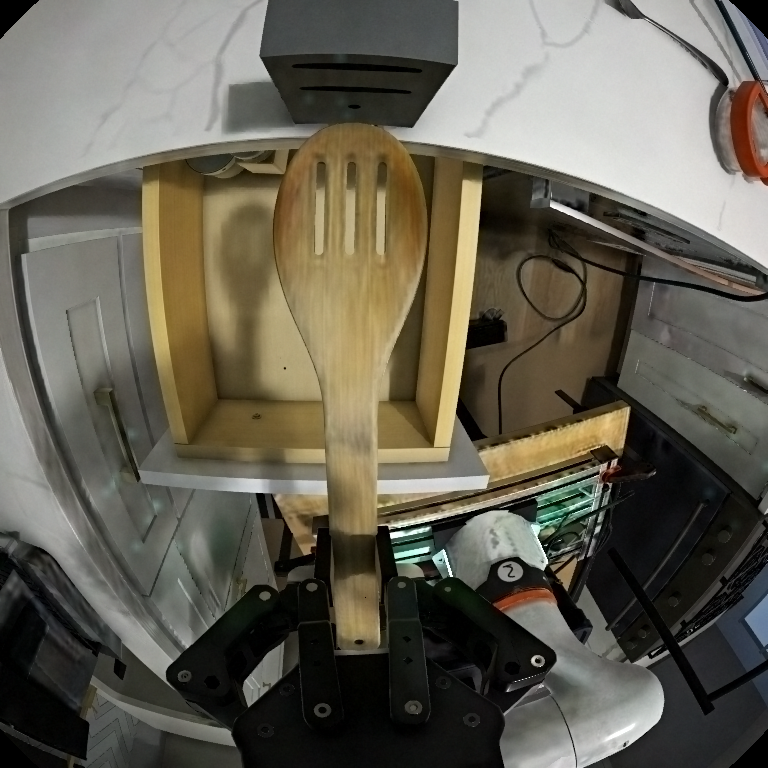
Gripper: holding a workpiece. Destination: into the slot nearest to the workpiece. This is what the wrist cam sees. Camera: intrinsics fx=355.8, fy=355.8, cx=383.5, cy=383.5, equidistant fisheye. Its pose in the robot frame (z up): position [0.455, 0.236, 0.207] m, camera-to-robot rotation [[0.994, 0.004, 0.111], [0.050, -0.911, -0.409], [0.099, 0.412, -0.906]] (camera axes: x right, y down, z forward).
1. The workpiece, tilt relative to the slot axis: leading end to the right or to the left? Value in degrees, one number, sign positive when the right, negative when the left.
-0.9
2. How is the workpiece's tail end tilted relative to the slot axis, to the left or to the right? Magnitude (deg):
0.9° right
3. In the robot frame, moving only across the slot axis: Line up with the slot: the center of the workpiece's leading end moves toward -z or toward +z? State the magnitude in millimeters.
0 mm
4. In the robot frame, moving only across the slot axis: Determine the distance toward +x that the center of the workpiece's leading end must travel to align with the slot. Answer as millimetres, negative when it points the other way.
0
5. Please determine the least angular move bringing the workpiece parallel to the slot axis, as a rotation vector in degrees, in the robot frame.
[10, 0, -1]
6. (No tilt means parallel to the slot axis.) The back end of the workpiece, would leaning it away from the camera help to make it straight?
Yes
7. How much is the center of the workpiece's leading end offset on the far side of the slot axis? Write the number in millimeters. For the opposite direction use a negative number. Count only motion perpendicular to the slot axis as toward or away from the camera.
0
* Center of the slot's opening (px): [355, 89]
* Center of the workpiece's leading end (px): [353, 122]
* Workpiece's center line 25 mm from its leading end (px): [351, 175]
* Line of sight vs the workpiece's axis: 62.4°
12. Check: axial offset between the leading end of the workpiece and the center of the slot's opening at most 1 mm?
No
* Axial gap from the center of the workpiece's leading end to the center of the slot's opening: 16 mm
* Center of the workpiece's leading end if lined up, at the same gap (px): [353, 122]
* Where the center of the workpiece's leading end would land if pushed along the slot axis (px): [356, 89]
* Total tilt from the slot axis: 9.9°
